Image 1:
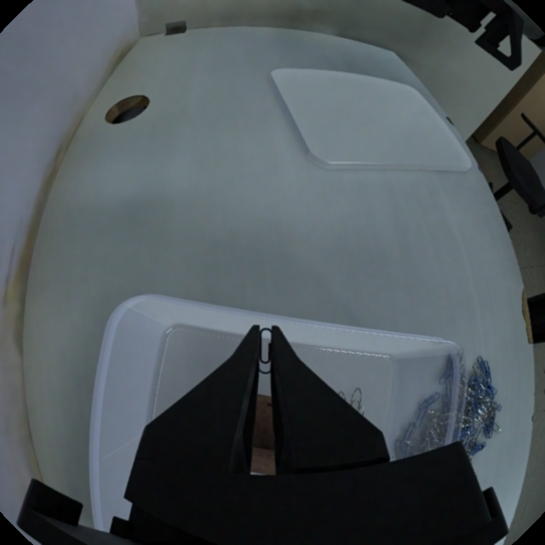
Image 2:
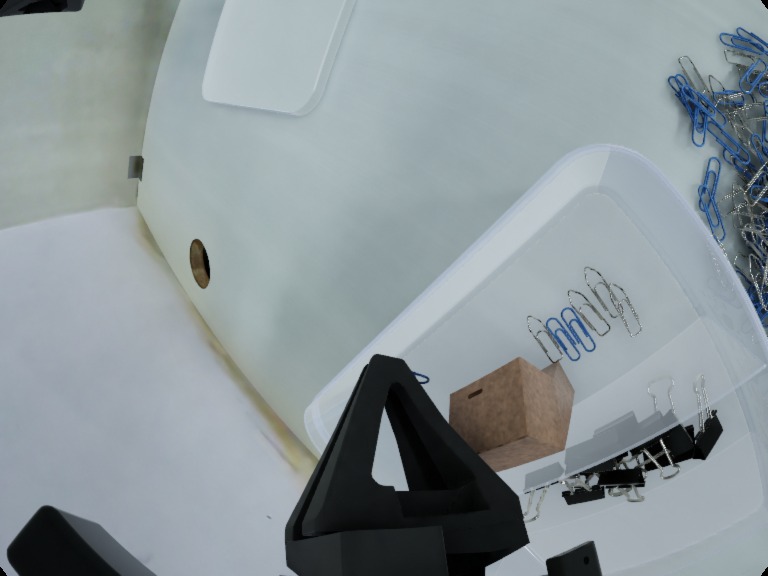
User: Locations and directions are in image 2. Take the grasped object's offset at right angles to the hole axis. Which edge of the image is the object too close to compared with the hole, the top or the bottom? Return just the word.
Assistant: bottom
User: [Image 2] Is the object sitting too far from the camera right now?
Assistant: Yes
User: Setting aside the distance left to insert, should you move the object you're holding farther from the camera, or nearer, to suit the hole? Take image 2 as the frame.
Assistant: Nearer
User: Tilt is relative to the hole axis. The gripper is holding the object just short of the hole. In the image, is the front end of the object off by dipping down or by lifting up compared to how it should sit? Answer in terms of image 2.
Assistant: up
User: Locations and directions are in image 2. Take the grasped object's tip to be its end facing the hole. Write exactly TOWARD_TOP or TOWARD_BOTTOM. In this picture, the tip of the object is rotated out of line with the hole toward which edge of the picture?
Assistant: TOWARD_TOP
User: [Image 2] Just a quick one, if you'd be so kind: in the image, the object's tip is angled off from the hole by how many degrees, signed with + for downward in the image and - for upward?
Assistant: -8°
